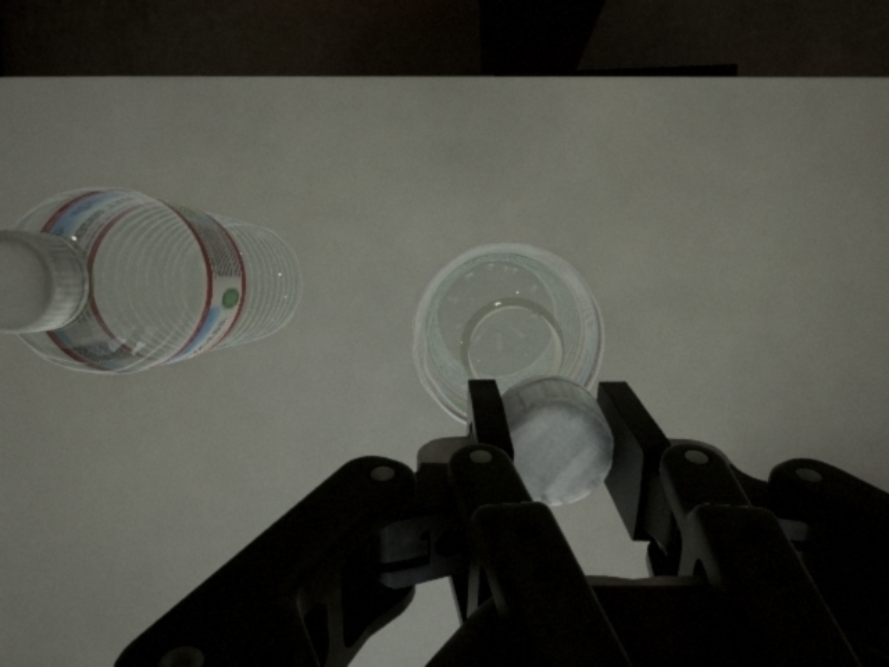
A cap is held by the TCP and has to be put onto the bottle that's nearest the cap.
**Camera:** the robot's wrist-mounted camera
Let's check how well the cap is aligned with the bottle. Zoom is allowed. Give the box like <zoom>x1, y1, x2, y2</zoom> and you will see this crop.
<zoom>310, 240, 660, 590</zoom>
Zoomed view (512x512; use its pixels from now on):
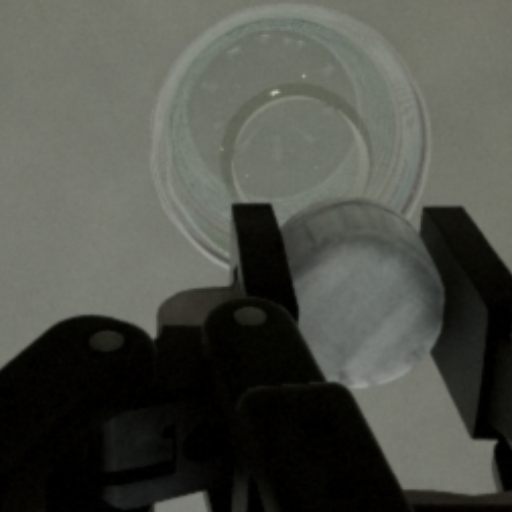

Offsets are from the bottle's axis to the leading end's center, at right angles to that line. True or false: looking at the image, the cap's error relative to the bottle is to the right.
True

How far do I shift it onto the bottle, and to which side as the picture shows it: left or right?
7.2 mm to the left

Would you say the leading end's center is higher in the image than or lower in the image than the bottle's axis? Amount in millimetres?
lower, 17.2 mm

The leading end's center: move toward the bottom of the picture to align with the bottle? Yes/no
no

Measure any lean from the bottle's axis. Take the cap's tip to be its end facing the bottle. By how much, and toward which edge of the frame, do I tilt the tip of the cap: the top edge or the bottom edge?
15° toward the bottom edge

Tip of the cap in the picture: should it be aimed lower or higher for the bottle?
lower

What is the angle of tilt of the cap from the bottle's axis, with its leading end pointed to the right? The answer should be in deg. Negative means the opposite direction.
-4

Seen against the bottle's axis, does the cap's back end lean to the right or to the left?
right
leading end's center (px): [344, 272]
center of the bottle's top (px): [296, 159]
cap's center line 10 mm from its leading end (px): [355, 301]
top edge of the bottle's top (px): [297, 82]
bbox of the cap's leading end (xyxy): [263, 196, 426, 345]
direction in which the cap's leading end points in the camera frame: [-0.02, -0.33, 0.94]
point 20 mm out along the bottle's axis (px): [302, 170]

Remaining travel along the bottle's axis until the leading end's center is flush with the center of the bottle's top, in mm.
Unclear when looking along the axis: roughly 18 to 38 mm. A side view would help.
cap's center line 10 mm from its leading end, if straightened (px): [351, 286]
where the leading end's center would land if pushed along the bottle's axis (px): [333, 247]
